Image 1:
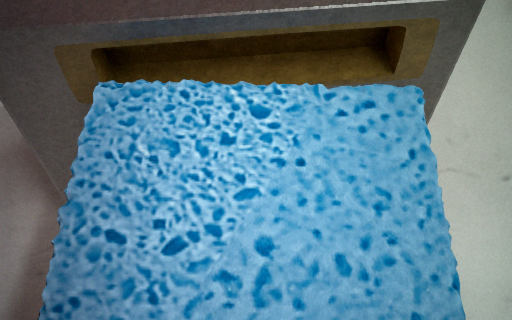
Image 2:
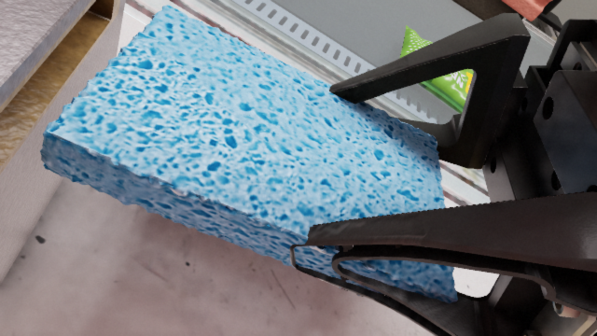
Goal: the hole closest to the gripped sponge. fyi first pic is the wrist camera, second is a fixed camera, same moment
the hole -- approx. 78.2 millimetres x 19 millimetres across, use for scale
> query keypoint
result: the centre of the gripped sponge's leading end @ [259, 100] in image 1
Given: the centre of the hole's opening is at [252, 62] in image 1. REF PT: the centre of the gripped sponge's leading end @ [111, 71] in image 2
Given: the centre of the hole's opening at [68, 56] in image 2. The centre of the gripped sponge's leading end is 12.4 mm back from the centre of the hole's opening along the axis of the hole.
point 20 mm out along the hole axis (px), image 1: [260, 126]
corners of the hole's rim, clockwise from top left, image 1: [87, 47], [410, 24], [393, 75], [106, 97]
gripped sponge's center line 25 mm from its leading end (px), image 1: [257, 188]
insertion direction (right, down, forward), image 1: [-0.10, -0.84, 0.53]
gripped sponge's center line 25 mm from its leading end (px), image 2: [186, 105]
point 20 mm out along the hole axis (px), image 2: [135, 82]
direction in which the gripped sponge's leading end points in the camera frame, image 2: [-0.90, -0.40, -0.19]
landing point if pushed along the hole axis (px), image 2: [69, 55]
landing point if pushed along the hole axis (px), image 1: [254, 62]
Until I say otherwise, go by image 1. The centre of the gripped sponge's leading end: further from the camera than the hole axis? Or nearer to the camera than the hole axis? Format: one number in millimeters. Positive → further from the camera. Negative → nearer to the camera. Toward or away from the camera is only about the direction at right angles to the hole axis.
0
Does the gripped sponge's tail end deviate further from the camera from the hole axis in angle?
no
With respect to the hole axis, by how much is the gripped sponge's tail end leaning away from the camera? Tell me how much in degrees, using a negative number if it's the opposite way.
-2
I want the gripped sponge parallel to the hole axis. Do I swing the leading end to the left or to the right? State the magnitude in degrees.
left, 7 degrees
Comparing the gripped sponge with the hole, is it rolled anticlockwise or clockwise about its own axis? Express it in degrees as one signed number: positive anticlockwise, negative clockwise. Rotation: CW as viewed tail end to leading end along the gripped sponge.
0
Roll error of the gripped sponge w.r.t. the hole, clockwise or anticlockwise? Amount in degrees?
0 degrees
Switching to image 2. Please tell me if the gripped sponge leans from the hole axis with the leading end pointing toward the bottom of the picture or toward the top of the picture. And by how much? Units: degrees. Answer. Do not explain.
up, 3 degrees
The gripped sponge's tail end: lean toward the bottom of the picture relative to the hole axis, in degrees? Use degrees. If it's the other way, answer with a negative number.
3
